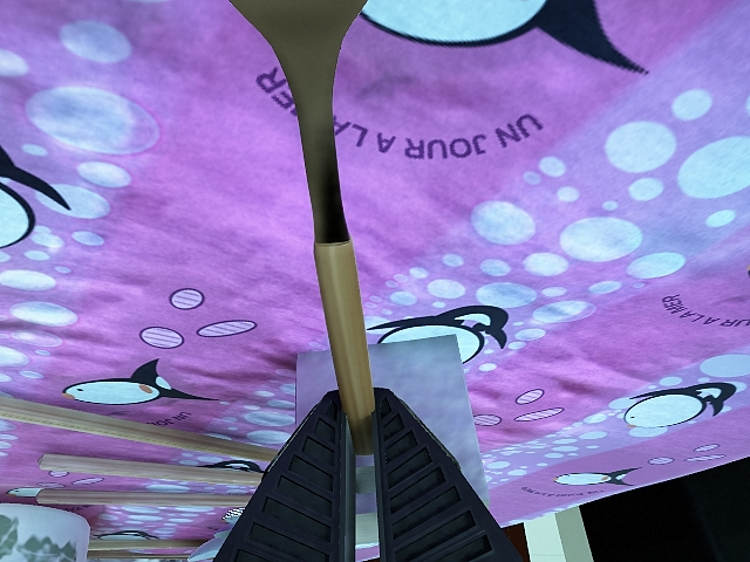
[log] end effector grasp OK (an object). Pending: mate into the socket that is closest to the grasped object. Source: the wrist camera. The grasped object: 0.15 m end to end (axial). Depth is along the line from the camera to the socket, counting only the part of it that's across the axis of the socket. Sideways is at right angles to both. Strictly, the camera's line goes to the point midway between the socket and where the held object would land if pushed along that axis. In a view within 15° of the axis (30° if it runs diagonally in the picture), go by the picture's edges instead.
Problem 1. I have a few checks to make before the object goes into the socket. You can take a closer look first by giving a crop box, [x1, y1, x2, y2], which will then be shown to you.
[300, 380, 440, 520]
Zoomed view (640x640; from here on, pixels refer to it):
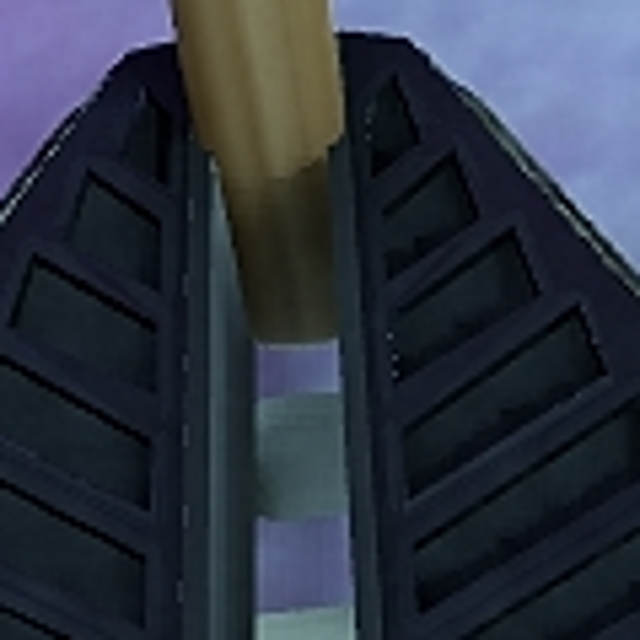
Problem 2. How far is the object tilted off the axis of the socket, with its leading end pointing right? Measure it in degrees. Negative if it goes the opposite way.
-6
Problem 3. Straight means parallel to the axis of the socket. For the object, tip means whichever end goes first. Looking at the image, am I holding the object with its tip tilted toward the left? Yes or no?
Yes
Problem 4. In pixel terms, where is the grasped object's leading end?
(301, 317)
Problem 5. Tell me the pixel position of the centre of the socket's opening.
(302, 455)
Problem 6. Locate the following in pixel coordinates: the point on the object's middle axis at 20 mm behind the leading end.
(277, 160)
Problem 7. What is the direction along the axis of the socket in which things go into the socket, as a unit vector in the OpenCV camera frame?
[0.13, 0.59, 0.79]
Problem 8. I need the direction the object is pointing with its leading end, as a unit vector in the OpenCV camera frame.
[0.05, 0.65, 0.76]
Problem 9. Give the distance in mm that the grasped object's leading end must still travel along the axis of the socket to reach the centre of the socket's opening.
25.6 mm
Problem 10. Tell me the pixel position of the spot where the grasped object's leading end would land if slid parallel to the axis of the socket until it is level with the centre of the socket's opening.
(359, 445)
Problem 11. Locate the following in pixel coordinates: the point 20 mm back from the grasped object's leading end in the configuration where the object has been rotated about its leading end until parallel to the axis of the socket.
(242, 186)
